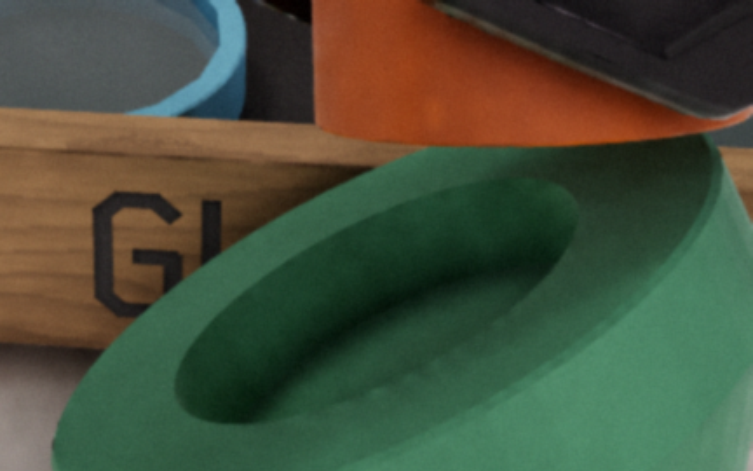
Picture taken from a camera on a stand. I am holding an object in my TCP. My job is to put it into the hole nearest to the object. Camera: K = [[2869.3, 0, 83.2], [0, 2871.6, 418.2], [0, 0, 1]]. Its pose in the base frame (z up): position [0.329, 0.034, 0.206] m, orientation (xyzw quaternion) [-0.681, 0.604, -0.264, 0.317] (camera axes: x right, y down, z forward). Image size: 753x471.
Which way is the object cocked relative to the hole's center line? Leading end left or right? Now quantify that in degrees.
25° left
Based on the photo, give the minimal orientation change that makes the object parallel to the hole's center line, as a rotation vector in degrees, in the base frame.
[-20, -12, 12]
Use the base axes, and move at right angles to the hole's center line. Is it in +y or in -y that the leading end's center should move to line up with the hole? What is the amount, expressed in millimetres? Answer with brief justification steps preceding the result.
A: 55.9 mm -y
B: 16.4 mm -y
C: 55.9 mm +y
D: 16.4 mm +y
Move right ≈ -18.6 mm, along [0.29, -0.87, 0.40]
Move away from the camera ≈ 1.2 mm, along [0.93, 0.16, -0.33]
y: -18.6 × -0.87 + 1.2 × 0.16 = 16.4 mm
=> D
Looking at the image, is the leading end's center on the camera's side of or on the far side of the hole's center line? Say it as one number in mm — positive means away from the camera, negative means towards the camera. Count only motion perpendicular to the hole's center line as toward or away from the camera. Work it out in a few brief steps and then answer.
Leading end at [532, 117], hole at [372, 296]
Gap along the axis ≈ 8.6 mm
Pushed straight in, it lands at [573, 204]
Its miss has a component of 5.1 px towards the camera
Scale that way ≈ 4.22 px/mm
Offset = 5.1 / 4.22 = 1.2 mm
=> -1.2
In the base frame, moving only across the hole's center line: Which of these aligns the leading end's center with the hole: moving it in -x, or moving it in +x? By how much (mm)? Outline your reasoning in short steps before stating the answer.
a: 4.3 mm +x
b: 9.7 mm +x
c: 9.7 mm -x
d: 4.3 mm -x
Move right ≈ -18.6 mm, along [0.29, -0.87, 0.40]
Move away from the camera ≈ 1.2 mm, along [0.93, 0.16, -0.33]
x: -18.6 × 0.29 + 1.2 × 0.93 = -4.3 mm
=> d
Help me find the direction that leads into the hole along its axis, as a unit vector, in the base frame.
[-0.22, -0.47, -0.85]
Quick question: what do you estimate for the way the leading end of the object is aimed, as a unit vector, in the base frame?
[-0.46, -0.09, -0.88]
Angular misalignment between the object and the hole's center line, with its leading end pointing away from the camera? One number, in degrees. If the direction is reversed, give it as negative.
-10
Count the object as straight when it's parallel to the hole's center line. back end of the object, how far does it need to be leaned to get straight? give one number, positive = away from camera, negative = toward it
-10°
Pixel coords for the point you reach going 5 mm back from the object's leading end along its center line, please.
[531, 56]
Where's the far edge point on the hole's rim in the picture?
[346, 227]
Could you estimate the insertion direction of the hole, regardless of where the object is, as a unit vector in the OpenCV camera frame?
[0.46, 0.82, 0.35]
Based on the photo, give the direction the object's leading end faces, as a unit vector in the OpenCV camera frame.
[0.05, 0.97, 0.23]
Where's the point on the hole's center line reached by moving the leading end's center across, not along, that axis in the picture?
[329, 212]
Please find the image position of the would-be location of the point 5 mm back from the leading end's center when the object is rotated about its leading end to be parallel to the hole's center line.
[508, 65]
